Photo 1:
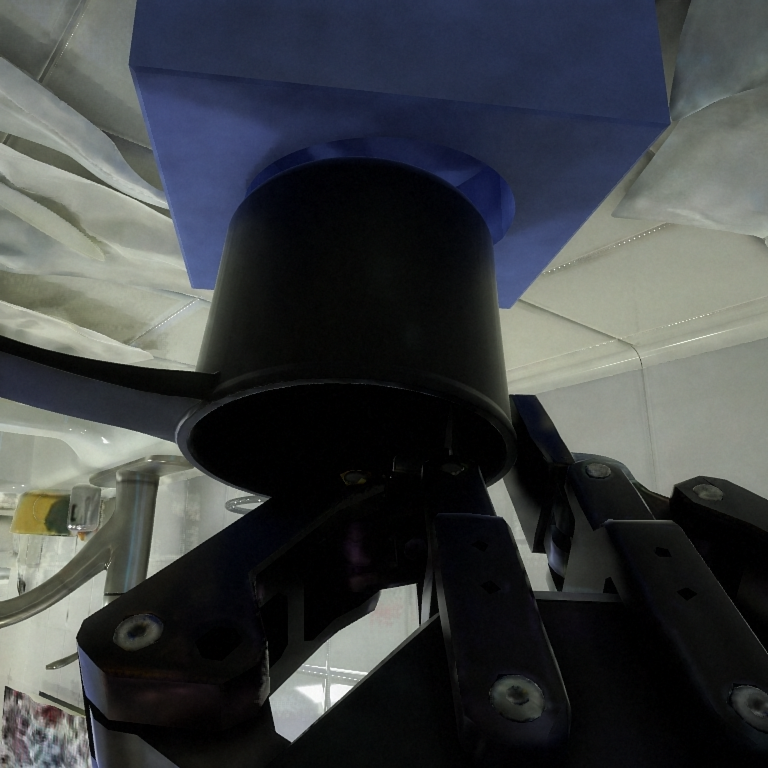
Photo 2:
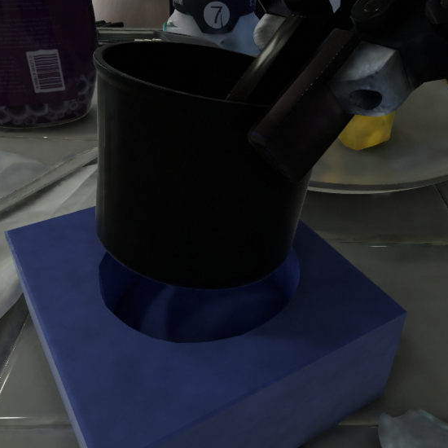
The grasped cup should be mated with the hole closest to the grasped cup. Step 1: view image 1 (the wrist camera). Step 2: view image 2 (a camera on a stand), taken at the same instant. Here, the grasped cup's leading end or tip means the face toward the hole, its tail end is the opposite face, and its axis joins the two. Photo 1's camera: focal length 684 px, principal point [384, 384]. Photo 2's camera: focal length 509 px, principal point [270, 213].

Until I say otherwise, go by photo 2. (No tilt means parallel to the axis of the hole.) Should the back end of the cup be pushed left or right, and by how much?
Left, 10.3°

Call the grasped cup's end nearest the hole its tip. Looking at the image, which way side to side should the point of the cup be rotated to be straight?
Right

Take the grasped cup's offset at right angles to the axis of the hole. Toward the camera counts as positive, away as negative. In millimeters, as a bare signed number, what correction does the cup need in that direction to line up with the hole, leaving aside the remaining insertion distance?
5

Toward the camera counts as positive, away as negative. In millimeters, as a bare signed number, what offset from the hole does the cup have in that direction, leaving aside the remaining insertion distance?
-5

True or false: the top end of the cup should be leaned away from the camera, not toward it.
False

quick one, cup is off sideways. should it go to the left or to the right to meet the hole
to the right

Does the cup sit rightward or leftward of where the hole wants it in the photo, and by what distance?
Leftward, 2 mm
